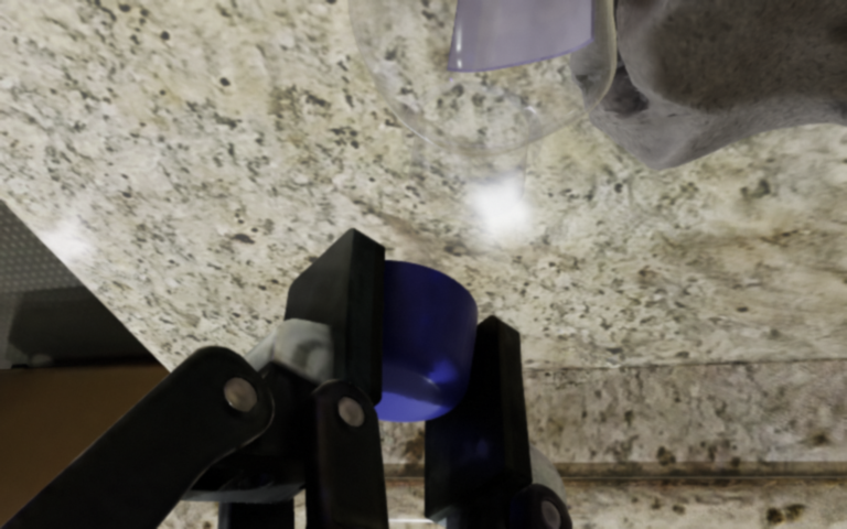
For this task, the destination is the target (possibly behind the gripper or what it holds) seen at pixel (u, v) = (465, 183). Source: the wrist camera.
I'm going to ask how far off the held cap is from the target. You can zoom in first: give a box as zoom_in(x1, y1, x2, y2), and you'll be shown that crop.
zoom_in(240, 80, 620, 460)
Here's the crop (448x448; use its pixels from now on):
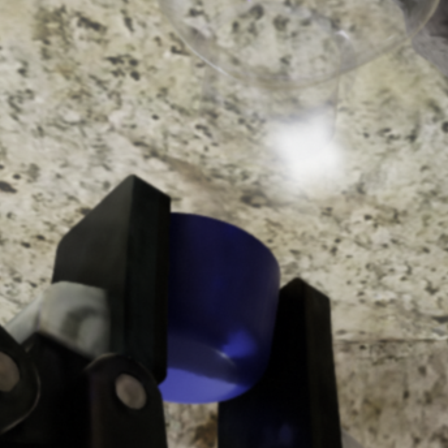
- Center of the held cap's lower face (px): (190, 265)
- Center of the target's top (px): (266, 122)
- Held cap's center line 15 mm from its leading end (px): (176, 341)
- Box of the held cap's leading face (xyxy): [100, 210, 281, 314]
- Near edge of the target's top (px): (275, 73)
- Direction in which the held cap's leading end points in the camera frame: [0.14, -0.80, 0.59]
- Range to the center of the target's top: 19.4 cm
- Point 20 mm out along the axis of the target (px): (255, 208)
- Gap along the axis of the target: 29.6 mm
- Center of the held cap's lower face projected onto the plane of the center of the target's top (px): (212, 135)
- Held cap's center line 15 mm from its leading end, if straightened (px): (177, 341)
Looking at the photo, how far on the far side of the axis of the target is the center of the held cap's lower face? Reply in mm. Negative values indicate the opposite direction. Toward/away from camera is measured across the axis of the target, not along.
5.9
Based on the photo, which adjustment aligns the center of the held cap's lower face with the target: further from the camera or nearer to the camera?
Nearer
